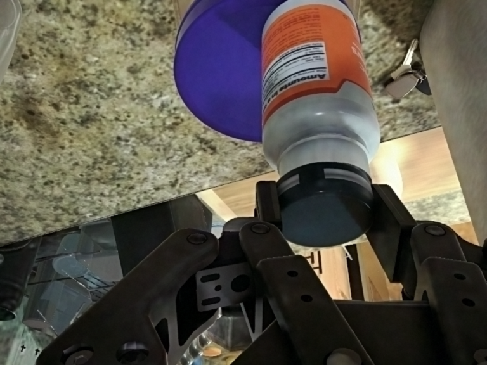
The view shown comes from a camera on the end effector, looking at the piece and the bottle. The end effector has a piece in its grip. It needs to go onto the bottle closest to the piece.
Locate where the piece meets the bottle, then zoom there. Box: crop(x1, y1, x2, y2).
crop(230, 120, 400, 290)
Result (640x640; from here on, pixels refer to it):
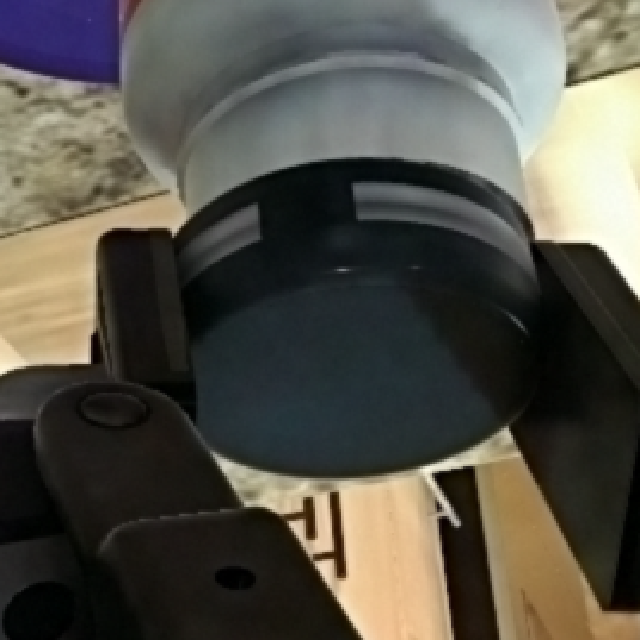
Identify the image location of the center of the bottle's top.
[359, 265]
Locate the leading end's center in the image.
[339, 277]
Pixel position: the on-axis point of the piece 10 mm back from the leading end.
[349, 355]
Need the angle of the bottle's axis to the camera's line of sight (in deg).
55°
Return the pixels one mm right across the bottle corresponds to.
9.6
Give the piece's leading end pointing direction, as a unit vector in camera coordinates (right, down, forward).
[0.01, -0.78, 0.63]
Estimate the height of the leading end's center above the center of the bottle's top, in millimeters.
1.6 mm
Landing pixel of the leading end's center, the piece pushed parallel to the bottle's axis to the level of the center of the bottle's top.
[338, 265]
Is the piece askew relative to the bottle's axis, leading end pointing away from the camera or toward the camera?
away
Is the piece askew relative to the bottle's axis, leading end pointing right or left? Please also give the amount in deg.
left, 1°
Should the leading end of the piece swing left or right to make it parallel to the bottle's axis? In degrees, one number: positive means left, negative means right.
-1
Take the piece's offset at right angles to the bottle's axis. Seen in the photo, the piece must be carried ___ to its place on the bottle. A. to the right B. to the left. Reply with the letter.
A
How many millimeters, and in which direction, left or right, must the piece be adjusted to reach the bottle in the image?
2.2 mm, right
